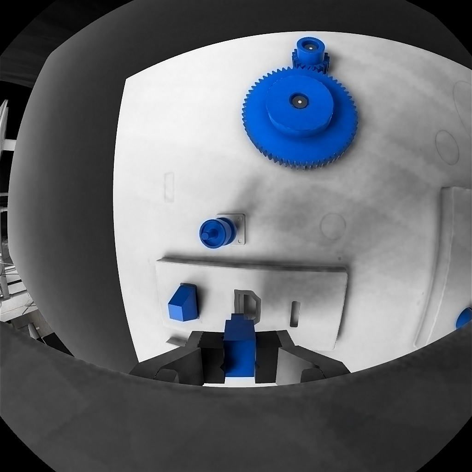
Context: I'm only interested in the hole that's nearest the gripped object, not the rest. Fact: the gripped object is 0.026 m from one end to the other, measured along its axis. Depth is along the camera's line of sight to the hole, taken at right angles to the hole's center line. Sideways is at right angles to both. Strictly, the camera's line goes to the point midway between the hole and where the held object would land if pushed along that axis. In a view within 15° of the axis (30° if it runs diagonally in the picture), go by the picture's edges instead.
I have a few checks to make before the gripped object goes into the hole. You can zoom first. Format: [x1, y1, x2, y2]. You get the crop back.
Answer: [170, 290, 290, 410]
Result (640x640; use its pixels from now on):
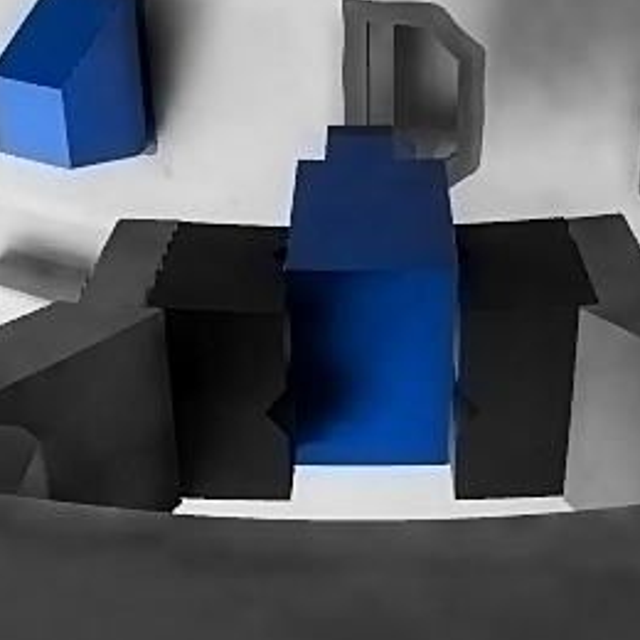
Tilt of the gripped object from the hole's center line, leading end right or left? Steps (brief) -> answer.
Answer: Leading end at [372, 198]
20 mm back along its center line: [372, 328]
If it were straight, that would be at [302, 320]
The difference has a component of 63.9 px right
At about 12.46 px/mm, that's 63.9 / 12.46 = 5.1 mm
Its tail end leans asin(5.1 / 20) = 15° that way, so its leading end points left
Answer: left
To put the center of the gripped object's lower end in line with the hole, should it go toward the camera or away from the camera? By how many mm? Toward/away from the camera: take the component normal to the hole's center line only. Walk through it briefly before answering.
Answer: Leading end at [372, 198], hole at [411, 104]
Gap along the axis ≈ 15.8 mm
Pushed straight in, it lands at [412, 124]
Its miss has a component of 17.0 px away from the camera
Scale that way ≈ 7.88 px/mm
Offset = 17.0 / 7.88 = 2.2 mm
Answer: toward, 2.2 mm
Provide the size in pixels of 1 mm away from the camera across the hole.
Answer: 7.9
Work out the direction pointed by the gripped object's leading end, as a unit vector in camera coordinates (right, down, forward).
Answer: [0.02, -0.13, 0.99]
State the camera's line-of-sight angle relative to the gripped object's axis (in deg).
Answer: 33 degrees
